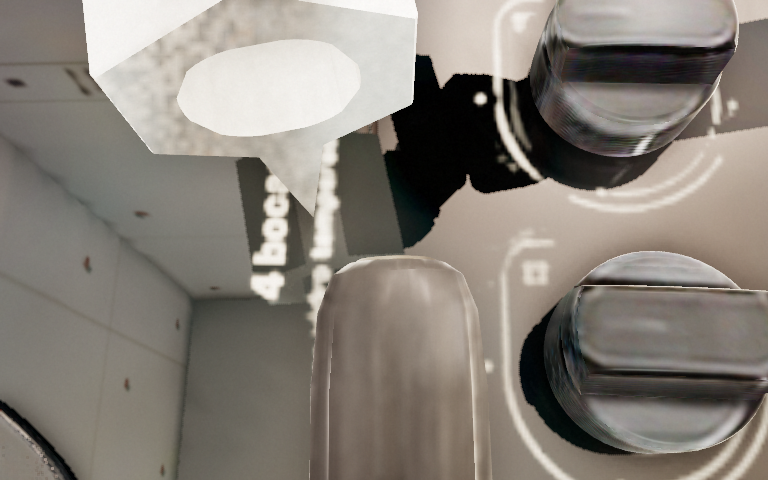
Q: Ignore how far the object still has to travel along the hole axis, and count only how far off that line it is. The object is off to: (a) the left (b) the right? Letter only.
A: b
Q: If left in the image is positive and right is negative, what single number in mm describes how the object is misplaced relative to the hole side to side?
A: -13.9 mm
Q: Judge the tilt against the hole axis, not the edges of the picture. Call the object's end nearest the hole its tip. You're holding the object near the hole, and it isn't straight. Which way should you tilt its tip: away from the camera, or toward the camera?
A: away
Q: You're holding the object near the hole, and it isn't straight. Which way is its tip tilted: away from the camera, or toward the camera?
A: toward
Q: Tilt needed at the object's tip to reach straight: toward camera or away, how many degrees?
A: Away, 8°
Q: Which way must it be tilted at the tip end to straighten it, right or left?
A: left
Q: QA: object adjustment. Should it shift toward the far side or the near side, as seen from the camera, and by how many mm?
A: Near side, 4.6 mm
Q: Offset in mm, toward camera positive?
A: -4.6 mm
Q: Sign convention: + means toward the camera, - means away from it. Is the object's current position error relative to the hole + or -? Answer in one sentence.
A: The error is -.
